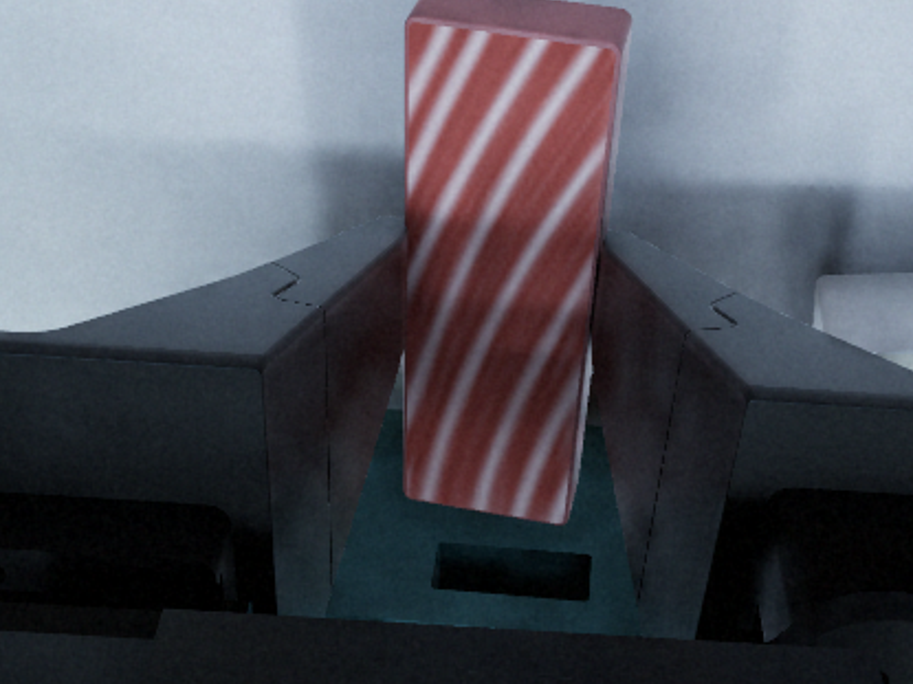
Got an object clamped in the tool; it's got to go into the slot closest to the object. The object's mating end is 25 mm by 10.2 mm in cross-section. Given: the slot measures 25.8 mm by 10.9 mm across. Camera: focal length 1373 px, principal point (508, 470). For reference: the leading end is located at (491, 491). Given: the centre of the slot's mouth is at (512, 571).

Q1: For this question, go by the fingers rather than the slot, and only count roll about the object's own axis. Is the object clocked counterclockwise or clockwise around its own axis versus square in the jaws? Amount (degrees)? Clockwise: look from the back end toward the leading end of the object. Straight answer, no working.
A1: 10° clockwise
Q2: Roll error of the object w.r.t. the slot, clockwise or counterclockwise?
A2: Clockwise
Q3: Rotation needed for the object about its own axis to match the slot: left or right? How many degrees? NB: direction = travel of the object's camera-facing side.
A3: 6° right
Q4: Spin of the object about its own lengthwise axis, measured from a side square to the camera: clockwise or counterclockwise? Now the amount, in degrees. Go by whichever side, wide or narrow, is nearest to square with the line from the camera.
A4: 9° clockwise
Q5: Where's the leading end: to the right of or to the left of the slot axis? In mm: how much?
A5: 4 mm left
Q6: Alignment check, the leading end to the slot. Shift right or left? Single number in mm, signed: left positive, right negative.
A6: -4
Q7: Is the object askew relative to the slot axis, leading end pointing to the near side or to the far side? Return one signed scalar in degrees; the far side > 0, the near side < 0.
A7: 1
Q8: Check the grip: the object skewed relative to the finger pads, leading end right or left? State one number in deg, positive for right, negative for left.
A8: 1
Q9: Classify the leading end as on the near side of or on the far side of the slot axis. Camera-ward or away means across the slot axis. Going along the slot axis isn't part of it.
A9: Near side
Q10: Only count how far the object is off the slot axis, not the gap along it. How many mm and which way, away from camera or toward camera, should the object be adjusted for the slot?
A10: 6 mm away from the camera.
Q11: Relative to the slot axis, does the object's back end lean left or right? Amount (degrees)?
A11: 1° right
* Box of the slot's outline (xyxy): [430, 541, 591, 602]
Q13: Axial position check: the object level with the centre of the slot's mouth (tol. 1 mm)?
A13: No
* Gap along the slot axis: 23 mm
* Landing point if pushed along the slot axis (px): (487, 594)
